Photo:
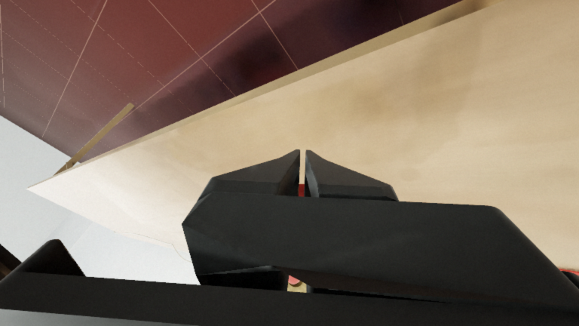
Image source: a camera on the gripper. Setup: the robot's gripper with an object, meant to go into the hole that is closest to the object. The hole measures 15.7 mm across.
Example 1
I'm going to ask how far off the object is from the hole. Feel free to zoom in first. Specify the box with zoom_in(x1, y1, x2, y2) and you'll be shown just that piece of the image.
zoom_in(220, 226, 320, 326)
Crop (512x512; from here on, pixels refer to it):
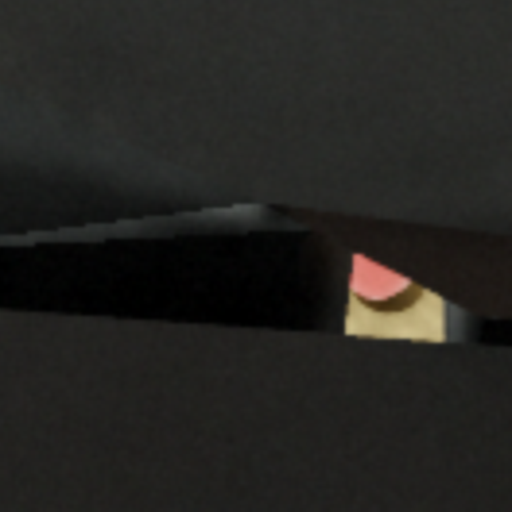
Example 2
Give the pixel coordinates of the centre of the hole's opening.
(387, 265)
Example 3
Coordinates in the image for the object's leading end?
(376, 264)
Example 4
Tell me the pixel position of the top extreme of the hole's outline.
(387, 219)
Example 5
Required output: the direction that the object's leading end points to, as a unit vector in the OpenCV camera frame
[-0.04, 0.78, 0.62]
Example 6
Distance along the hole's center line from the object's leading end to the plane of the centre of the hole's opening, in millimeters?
Hard to tell when looking along the axis: roughly 27 to 53 mm. A side view would settle it.
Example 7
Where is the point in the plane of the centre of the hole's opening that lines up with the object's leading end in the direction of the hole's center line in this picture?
(371, 292)
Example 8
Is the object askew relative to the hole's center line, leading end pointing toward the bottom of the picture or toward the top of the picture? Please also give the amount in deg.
Hard to tell from this view: probably between 4 degrees down and 78 degrees down. I'd look again from closer, or from another side.
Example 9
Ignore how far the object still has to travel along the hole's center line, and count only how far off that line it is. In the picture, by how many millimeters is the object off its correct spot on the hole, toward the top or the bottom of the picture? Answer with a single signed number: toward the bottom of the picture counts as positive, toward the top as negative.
+4.5 mm
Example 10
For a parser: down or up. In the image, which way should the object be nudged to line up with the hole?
up
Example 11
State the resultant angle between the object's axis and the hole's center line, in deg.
17 degrees
